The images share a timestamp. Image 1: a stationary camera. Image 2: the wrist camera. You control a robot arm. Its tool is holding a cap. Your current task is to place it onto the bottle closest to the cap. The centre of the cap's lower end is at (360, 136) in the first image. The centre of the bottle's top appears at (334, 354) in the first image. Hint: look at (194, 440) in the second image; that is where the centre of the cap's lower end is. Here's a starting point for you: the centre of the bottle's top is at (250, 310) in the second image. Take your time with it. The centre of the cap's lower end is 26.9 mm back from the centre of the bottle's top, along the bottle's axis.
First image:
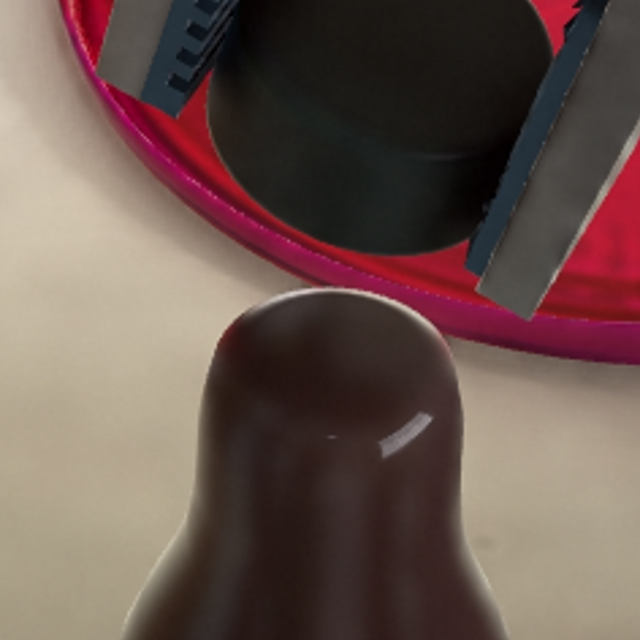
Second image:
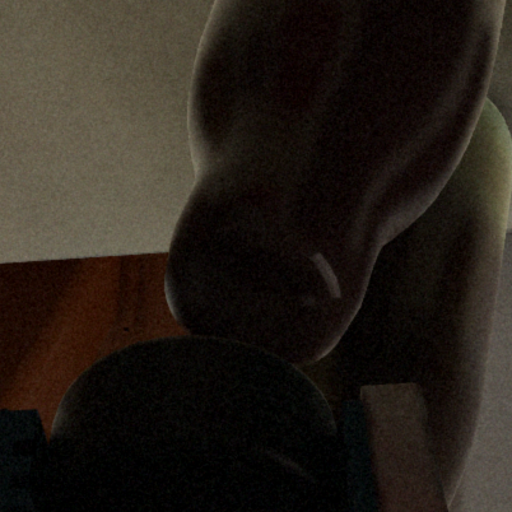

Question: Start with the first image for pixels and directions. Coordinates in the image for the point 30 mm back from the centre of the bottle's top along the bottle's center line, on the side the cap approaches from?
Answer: (348, 127)
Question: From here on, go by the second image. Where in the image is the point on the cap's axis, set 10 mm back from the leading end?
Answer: (191, 508)
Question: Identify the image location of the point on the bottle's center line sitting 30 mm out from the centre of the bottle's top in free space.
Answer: (187, 476)
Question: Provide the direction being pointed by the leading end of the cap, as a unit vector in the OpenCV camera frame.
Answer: [0.03, -0.70, 0.71]
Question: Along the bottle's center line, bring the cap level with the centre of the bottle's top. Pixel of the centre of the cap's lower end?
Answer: (251, 293)
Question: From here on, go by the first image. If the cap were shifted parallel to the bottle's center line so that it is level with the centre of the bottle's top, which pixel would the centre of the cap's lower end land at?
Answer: (348, 338)
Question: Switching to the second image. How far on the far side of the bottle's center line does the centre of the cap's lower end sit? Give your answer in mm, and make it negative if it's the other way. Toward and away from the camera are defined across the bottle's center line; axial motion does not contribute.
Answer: -2.7
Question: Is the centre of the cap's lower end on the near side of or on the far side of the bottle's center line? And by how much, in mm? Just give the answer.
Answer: Near side, 2.7 mm
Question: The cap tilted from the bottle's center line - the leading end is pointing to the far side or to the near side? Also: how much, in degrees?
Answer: Far side, 4 deg
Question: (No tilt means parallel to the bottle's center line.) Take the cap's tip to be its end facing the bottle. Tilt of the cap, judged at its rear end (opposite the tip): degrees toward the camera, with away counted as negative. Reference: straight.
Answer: 4°
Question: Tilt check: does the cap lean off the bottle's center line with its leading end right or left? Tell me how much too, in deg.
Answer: Left, 13 deg
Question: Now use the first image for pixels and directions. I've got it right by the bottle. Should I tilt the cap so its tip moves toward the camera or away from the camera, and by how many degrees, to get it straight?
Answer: Tip toward the camera, 6°
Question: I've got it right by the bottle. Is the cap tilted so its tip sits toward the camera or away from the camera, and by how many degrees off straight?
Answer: Tip away from the camera, 6°
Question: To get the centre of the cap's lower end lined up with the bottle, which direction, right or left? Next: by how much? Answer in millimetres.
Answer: Left, 1.3 mm
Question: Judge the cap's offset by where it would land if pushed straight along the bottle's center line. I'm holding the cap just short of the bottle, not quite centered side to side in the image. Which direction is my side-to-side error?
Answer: Rightward.
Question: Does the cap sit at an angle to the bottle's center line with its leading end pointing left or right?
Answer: Left
